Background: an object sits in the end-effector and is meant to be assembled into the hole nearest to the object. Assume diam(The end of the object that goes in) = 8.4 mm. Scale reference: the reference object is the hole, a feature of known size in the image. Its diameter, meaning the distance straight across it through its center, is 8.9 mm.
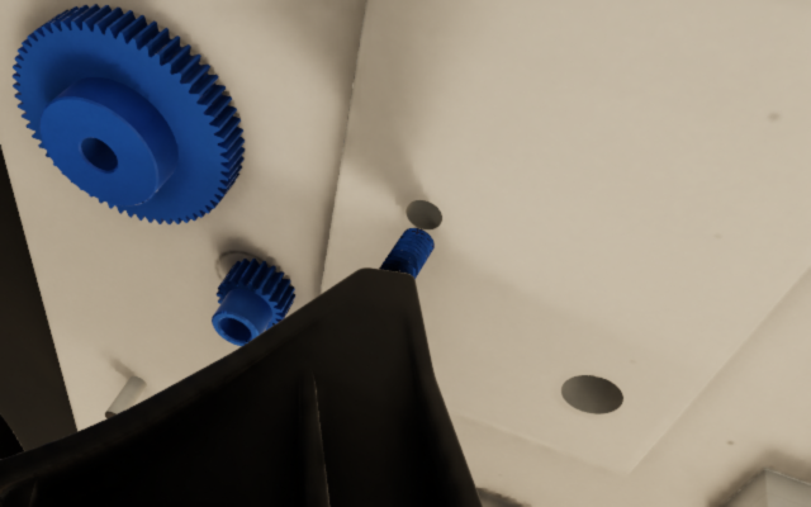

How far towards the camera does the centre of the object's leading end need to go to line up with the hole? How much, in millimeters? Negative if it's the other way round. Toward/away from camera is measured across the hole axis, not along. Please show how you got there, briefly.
Leading end at [418, 241], hole at [423, 215]
Gap along the axis ≈ 6.1 mm
Pushed straight in, it lands at [425, 224]
Its miss has a component of 8.3 px away from the camera
Scale that way ≈ 3.0 px/mm
Offset = 8.3 / 3.0 = 2.8 mm
Answer: +2.8

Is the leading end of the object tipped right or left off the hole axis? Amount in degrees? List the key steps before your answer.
Leading end at [418, 241]
10 mm back along its center line: [402, 266]
If it were straight, that would be at [406, 269]
The difference has a component of 5.0 px left
At about 4.34 px/mm, that's 5.0 / 4.34 = 1.2 mm
Its back end leans asin(1.2 / 10) = 7° that way, so its leading end points right
Answer: Right, 7°

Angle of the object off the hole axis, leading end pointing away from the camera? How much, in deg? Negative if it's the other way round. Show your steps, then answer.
If it were straight, the object would be seen about 44° from end-on
It's seen about 44° from end-on
Its back end leans 44 - 44 = 0°
Answer: 0

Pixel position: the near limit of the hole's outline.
[429, 202]

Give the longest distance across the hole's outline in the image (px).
37 px

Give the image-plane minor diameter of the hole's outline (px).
27 px

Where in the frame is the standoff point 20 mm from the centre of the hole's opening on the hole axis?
[400, 270]

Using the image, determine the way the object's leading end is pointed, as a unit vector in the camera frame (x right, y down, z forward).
[0.39, -0.60, 0.70]

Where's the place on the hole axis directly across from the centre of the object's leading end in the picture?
[416, 231]

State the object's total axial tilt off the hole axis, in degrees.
7°
